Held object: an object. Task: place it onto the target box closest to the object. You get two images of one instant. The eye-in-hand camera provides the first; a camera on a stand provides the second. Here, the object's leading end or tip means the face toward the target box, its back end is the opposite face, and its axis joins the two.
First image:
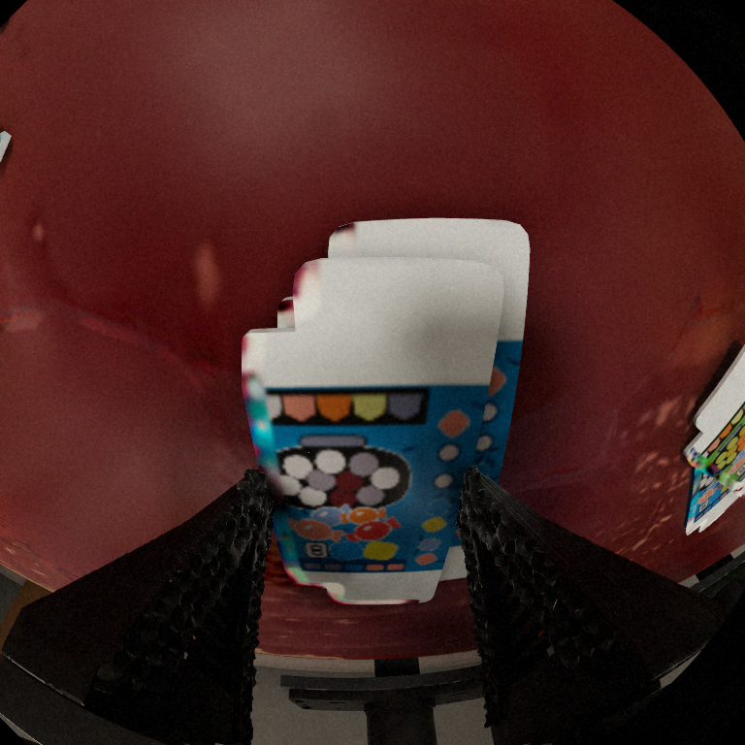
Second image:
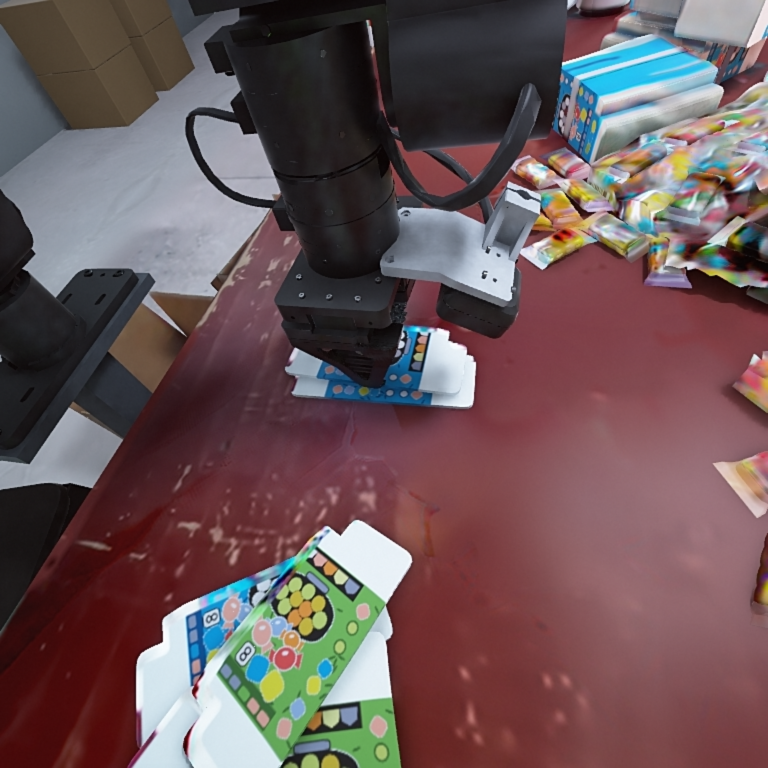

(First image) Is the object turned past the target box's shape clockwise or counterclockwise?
clockwise

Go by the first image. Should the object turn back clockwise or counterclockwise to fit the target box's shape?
counterclockwise

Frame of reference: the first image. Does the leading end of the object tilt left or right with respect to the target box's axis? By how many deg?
0.3 deg right

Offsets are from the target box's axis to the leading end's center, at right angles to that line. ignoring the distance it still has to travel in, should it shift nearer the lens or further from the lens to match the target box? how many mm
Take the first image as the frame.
nearer the lens, 7 mm

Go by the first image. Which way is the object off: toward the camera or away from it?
Away from the camera, 7 mm.
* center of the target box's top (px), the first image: (405, 473)
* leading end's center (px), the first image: (364, 496)
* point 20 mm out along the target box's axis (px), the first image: (413, 526)
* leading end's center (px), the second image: (376, 354)
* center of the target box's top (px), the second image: (383, 367)
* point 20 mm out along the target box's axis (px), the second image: (379, 350)
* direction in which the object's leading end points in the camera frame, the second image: [0.15, 0.58, 0.80]
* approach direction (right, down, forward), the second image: [0.15, 0.57, 0.80]
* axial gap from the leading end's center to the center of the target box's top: 1 mm
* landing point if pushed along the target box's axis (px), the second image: (377, 354)
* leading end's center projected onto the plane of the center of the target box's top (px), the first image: (364, 493)

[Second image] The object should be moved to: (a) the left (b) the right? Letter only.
b
